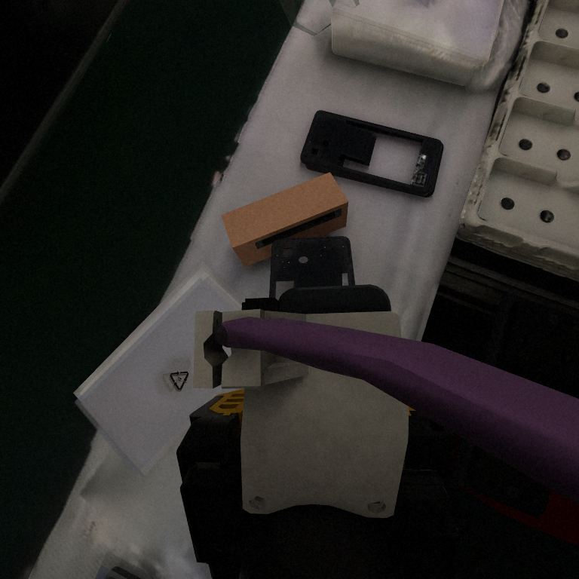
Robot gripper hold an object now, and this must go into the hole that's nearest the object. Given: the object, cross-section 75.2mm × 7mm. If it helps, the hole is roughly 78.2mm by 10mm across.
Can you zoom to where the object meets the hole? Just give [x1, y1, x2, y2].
[270, 170, 420, 320]
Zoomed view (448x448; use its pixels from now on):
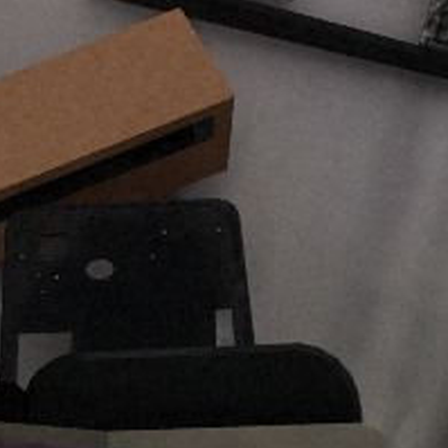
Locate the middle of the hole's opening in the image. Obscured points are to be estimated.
(86, 177)
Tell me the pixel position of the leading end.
(120, 207)
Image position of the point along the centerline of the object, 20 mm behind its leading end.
(122, 257)
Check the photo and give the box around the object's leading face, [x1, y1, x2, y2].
[14, 194, 229, 219]
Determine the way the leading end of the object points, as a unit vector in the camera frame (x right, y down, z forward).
[0.01, -0.89, 0.46]
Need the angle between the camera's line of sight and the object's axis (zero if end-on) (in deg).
52
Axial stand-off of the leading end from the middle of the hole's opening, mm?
16 mm
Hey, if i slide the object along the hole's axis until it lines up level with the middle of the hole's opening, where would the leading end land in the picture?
(102, 171)
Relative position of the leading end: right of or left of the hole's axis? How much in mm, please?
6 mm right
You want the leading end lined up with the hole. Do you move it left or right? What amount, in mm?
6 mm left
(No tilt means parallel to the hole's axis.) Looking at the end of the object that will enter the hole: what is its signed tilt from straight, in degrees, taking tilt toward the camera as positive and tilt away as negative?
-8°
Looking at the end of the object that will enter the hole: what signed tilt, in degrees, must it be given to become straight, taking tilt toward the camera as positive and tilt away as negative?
8°
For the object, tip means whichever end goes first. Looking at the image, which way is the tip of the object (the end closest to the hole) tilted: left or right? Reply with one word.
right
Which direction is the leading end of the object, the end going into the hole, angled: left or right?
right
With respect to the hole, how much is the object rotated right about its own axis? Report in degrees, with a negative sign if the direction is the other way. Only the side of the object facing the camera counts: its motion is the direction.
+3
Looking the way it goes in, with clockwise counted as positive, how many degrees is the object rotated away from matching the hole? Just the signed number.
+3
